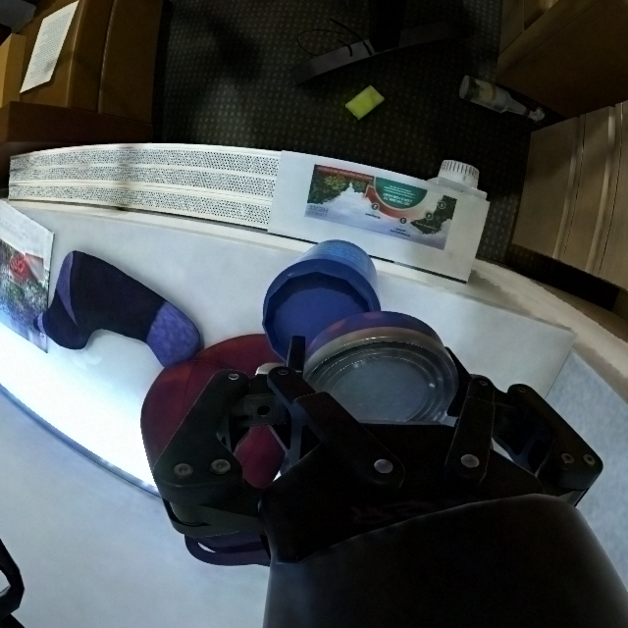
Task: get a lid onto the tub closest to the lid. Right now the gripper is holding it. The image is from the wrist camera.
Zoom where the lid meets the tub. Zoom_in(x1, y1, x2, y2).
zoom_in(250, 240, 600, 590)
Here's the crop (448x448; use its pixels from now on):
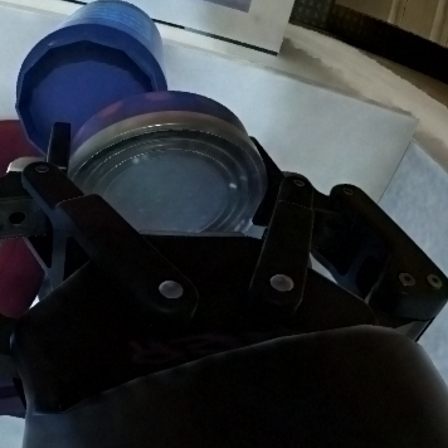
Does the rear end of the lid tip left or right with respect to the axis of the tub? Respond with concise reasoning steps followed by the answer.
Leading end at [159, 171]
10 mm back along its center line: [162, 190]
If it were straight, that would be at [159, 185]
The difference has a component of 3.6 px right
At about 2.7 px/mm, that's 3.6 / 2.7 = 1.3 mm
Its rear end leans asin(1.3 / 10) = 7° that way, so its leading end points left
Final answer: Right
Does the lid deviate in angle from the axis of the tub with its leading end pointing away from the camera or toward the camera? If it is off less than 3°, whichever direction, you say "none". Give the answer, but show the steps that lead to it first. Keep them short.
Leading end at [159, 171]
10 mm back along its center line: [162, 190]
If it were straight, that would be at [159, 185]
The difference has a component of 4.2 px away from the camera
At about 2.28 px/mm, that's 4.2 / 2.28 = 1.8 mm
Its rear end leans asin(1.8 / 10) = 10° that way, so its leading end points toward the camera
Final answer: Toward
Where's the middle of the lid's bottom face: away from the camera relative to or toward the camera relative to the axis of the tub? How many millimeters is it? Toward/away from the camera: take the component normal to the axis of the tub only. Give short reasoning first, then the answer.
Leading end at [159, 171], tub at [85, 110]
Gap along the axis ≈ 28.4 mm
Pushed straight on, it lands at [158, 138]
Its miss has a component of 16.3 px away from the camera
Scale that way ≈ 2.03 px/mm
Offset = 16.3 / 2.03 = 8.0 mm
Final answer: Away, 8.0 mm
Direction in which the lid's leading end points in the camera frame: [0.05, -0.53, 0.85]
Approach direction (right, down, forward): [0.16, -0.35, 0.92]
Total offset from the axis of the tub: 35.2 mm
